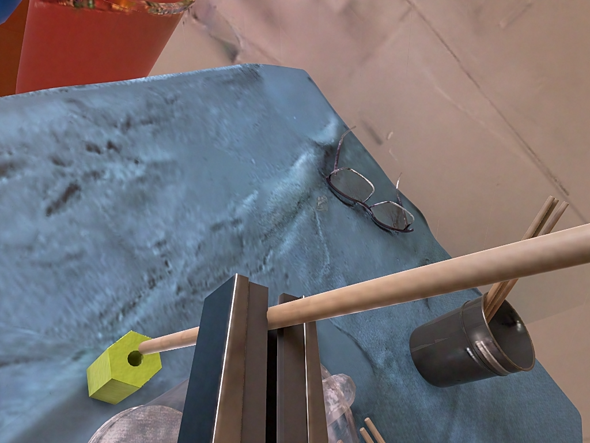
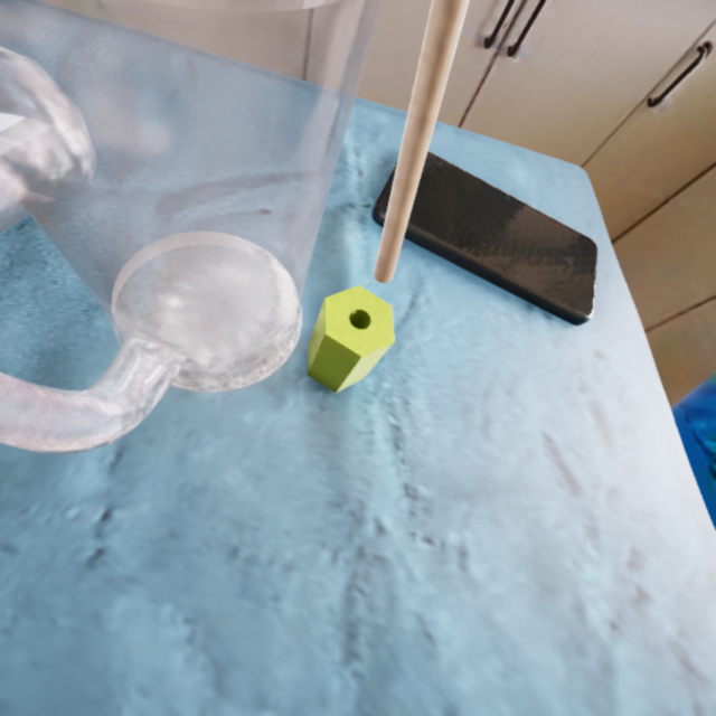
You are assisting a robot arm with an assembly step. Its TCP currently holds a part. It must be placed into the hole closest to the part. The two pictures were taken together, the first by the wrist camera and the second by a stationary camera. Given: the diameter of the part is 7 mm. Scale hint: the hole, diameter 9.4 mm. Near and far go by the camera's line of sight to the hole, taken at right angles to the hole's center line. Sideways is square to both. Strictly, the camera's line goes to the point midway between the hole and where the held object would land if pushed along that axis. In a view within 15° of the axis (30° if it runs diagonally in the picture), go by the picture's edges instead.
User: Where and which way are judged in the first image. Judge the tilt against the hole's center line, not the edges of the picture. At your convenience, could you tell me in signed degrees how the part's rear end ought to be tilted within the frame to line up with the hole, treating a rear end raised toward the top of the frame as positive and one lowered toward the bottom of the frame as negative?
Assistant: +12.1°

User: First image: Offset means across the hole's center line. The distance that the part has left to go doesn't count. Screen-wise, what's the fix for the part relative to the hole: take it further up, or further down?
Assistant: Take it further up on the screen.

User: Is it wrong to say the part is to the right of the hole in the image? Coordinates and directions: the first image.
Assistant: Yes

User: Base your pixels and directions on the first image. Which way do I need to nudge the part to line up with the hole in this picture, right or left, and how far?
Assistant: Right, 3 mm
